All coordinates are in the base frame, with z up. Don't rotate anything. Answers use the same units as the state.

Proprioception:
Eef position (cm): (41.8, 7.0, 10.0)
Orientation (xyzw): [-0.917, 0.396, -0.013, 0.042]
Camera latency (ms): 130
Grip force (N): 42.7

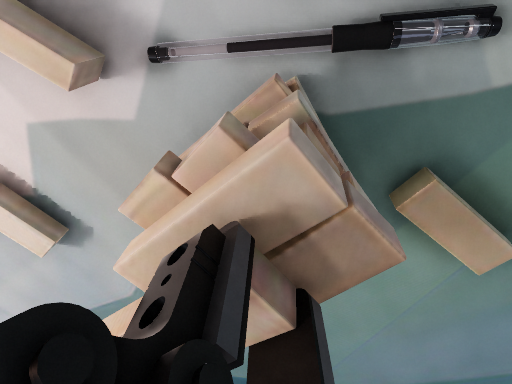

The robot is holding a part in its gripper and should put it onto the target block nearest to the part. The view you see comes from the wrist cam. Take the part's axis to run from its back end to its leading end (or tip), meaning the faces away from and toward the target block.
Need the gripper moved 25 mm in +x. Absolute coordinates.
(44.3, 7.0, 10.0)
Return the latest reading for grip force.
42.7 N
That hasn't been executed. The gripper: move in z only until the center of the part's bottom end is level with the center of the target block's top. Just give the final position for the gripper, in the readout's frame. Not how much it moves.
(41.8, 7.0, 9.9)
